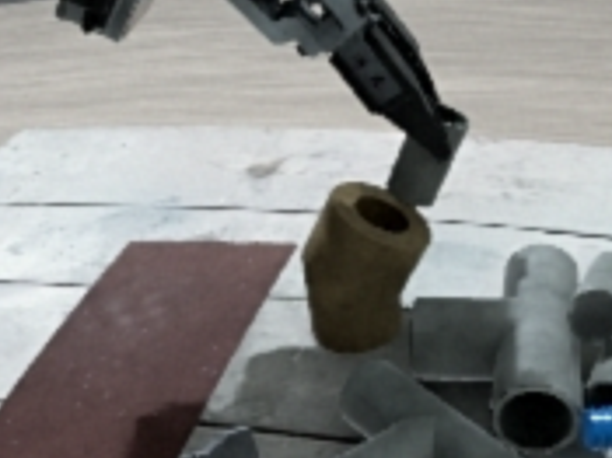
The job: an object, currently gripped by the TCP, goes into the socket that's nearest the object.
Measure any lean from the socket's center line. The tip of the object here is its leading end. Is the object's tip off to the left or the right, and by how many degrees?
The right, 5°
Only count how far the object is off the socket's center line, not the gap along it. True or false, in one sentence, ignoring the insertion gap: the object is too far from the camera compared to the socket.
True, it is too far from the camera.
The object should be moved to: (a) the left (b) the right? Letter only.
a
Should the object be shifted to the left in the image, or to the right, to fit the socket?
It should be shifted to the left.
